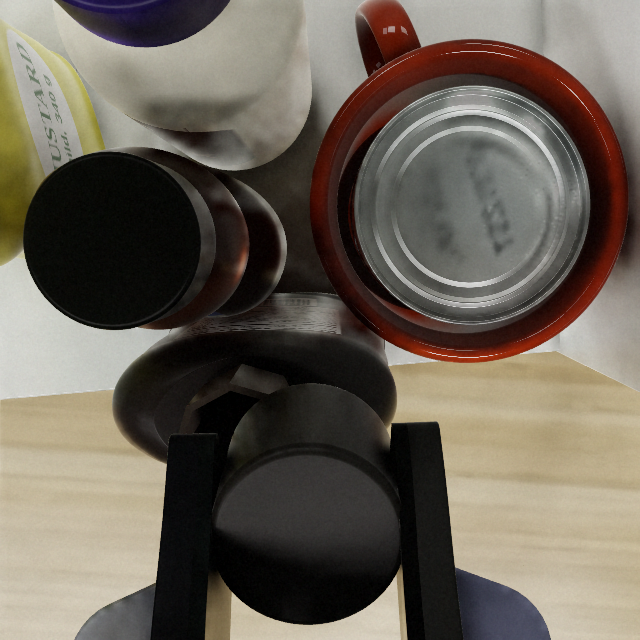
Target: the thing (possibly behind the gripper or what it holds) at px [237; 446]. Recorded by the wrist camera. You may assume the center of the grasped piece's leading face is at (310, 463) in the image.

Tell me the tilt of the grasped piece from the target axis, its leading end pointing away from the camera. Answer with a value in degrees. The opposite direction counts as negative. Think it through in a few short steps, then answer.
Leading end at (310, 463)
20 mm back along its center line: (308, 516)
If it were straight, that would be at (308, 500)
The difference has a component of 16.0 px away from the camera
At about 6.27 px/mm, that's 16.0 / 6.27 = 2.6 mm
Its tail end leans asin(2.6 / 20) = 7° that way, so its leading end points towards the camera
So: -7
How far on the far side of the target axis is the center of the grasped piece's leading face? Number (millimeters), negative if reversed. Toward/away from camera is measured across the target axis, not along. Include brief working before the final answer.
Leading end at (310, 463), target at (237, 446)
Gap along the axis ≈ 11.1 mm
Pushed straight on, it lands at (311, 446)
Its miss has a component of 17.2 px towards the camera
Scale that way ≈ 5.01 px/mm
Offset = 17.2 / 5.01 = 3.4 mm
So: -3.4
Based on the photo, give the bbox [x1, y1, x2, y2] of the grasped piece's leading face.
[228, 383, 393, 539]
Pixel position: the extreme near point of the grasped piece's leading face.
(331, 384)
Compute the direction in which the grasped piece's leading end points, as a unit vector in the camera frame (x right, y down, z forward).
[0.01, -0.23, 0.97]
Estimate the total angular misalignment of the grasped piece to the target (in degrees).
7
